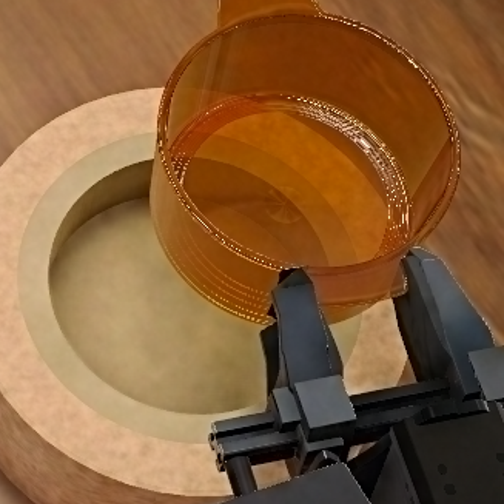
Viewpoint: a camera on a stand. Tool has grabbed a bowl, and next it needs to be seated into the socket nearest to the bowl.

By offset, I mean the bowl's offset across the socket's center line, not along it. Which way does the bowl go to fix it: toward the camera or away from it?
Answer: Toward the camera, 26.6 mm.
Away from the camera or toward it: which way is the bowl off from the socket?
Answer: away
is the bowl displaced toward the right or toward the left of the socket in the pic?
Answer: toward the right
